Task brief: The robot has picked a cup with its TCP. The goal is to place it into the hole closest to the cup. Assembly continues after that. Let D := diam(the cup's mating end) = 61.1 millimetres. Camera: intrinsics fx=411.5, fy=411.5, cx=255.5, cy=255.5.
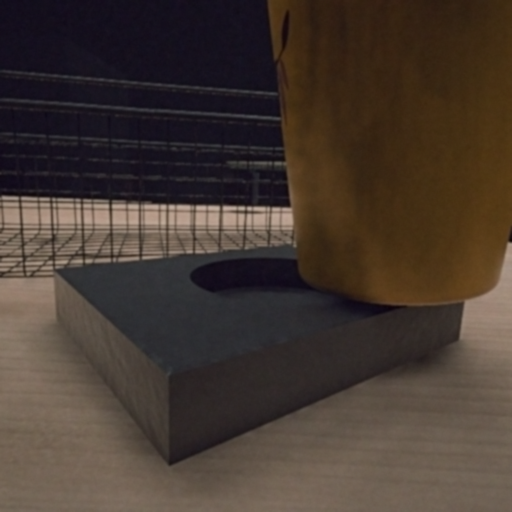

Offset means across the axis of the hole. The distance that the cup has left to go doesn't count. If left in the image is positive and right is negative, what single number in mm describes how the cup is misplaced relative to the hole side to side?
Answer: -36.7 mm

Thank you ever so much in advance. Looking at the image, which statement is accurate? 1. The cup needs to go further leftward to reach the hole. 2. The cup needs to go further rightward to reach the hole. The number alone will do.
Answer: 1

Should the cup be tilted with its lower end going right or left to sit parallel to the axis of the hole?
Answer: Left

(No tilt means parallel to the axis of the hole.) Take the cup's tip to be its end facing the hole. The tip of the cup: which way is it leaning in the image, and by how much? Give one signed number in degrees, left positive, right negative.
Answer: -4°

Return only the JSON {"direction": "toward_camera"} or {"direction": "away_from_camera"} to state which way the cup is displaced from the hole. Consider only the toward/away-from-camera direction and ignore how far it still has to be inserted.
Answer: {"direction": "toward_camera"}

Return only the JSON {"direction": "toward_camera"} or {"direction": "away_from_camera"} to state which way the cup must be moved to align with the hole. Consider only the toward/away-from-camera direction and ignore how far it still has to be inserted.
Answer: {"direction": "away_from_camera"}

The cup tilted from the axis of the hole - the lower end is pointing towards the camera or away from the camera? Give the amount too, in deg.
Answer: Away, 1°
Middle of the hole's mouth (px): [279, 276]
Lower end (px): [391, 277]
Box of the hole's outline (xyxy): [189, 257, 370, 304]
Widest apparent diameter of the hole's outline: 181 px
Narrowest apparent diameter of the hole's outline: 46 px
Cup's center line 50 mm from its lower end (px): [397, 113]
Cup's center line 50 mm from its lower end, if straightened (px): [409, 113]
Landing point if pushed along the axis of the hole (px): [390, 289]
